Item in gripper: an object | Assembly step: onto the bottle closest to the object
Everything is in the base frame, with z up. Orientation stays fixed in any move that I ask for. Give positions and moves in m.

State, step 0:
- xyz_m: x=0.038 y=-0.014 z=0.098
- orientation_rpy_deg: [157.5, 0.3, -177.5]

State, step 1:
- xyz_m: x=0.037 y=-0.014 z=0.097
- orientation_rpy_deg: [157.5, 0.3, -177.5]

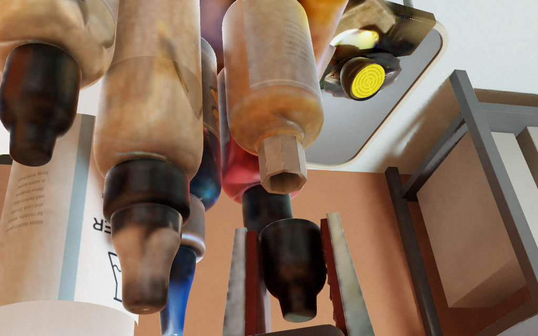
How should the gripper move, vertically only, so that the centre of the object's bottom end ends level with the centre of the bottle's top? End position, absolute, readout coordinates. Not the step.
x=0.037 y=-0.014 z=0.081

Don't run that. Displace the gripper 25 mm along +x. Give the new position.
x=0.062 y=-0.014 z=0.097
